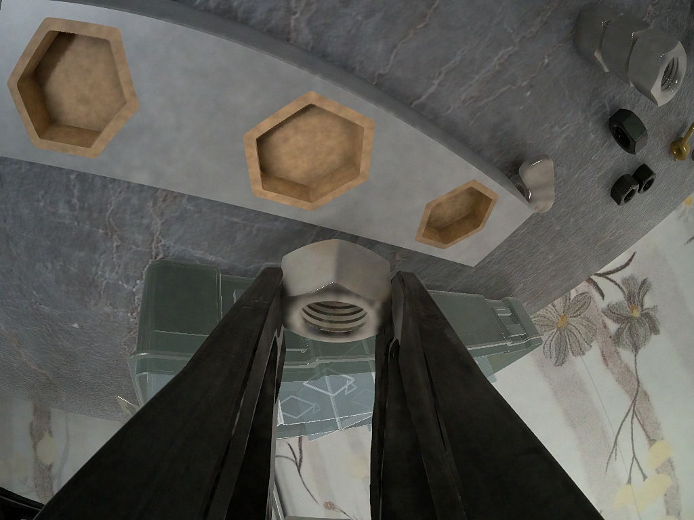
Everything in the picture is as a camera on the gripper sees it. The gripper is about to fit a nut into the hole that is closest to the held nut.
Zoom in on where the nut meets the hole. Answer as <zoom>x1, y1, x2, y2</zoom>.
<zoom>170, 80, 480, 390</zoom>
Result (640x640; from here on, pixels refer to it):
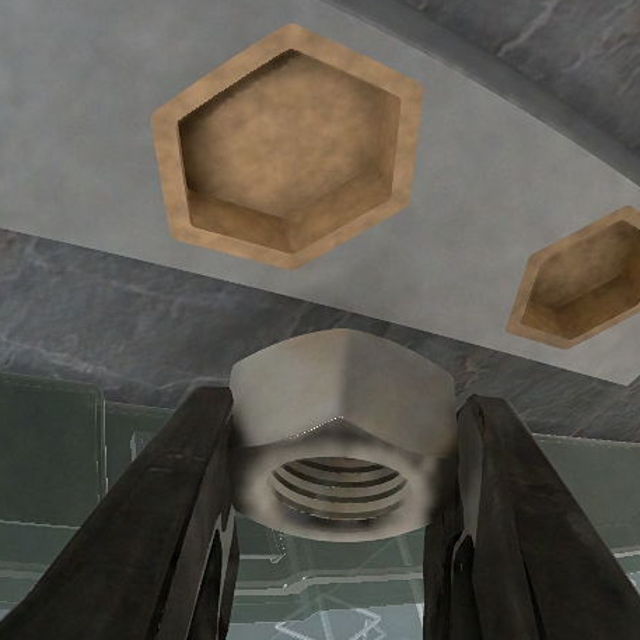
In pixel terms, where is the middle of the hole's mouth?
(291, 162)
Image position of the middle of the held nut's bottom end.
(341, 397)
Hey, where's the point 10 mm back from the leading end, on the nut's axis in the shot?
(337, 474)
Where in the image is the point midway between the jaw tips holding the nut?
(339, 438)
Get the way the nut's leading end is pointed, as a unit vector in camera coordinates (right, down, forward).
[0.02, -0.79, 0.62]
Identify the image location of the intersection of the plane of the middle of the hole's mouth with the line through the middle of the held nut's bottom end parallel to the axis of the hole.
(305, 271)
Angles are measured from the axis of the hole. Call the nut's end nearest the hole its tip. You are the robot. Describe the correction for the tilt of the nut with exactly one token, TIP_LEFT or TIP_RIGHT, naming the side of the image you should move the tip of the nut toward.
TIP_LEFT
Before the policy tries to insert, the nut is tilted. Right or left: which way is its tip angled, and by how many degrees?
Right, 16 degrees
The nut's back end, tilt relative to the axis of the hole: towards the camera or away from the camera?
Towards
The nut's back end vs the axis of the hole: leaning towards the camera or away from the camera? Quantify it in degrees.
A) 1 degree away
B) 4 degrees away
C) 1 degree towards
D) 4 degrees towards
D
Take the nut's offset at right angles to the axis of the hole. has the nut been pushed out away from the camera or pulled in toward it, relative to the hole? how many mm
pushed out away from the camera, 18 mm
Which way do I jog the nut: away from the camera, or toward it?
toward
